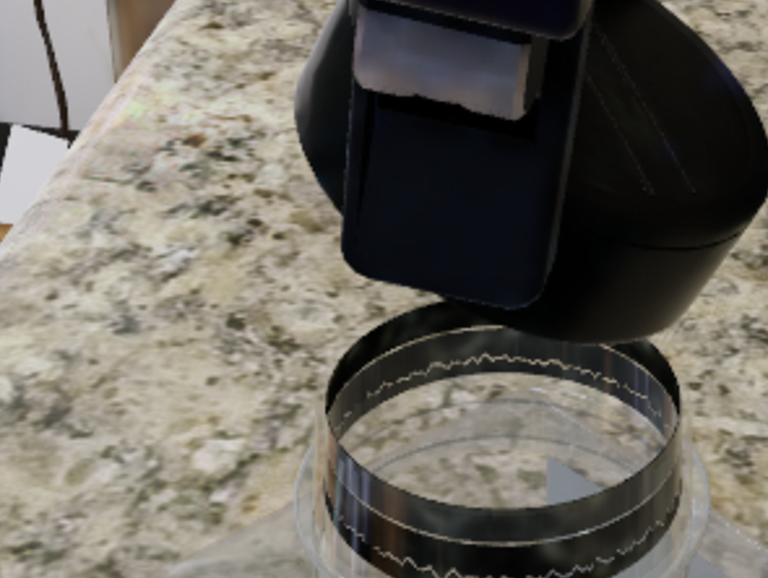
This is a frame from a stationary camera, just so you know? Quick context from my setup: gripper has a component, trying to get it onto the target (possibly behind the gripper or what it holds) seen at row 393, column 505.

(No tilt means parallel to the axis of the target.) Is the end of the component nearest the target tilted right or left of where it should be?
left
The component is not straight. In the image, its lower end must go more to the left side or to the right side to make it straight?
right
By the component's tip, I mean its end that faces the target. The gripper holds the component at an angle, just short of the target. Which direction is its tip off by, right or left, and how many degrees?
Left, 25.7 degrees
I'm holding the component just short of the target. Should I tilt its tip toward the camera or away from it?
Toward the camera.
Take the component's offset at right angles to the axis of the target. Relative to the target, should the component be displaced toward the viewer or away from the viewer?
Toward the viewer
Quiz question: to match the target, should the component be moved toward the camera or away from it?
Toward it
